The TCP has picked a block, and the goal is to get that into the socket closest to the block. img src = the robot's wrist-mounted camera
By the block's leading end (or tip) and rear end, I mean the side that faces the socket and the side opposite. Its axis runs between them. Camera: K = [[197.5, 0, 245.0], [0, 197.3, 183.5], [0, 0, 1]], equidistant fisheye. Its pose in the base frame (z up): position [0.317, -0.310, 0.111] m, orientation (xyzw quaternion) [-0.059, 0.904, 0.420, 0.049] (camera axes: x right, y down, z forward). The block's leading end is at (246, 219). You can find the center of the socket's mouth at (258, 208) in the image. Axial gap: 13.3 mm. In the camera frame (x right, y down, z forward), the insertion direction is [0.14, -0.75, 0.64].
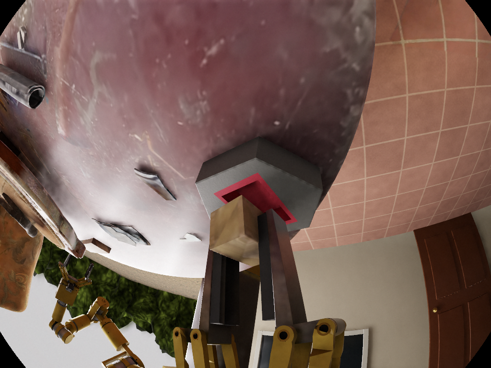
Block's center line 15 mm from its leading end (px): (247, 236)
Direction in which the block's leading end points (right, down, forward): [-0.06, -0.75, 0.66]
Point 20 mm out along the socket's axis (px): (255, 230)
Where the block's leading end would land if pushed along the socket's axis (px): (248, 204)
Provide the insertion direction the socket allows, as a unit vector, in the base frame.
[0.00, 0.00, -1.00]
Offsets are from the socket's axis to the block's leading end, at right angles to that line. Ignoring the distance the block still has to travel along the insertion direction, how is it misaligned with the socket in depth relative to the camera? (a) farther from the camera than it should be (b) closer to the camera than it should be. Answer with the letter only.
b
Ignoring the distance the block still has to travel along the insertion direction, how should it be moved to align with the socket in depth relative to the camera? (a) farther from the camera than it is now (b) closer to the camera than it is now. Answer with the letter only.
a
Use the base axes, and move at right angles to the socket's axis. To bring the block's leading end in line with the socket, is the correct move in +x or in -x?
-x
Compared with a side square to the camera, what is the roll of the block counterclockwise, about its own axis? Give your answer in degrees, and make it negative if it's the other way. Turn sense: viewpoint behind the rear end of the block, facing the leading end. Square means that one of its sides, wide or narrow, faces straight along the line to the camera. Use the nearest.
+32.1
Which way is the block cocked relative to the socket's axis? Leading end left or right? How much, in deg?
11.4° left
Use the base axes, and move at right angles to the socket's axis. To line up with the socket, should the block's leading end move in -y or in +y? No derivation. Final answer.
+y
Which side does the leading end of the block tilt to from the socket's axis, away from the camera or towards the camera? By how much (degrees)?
1.4° away
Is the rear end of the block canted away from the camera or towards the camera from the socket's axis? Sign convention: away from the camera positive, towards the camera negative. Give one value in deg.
-1.4
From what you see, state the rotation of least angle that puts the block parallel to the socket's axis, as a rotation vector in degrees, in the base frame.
[-2, 11, 0]
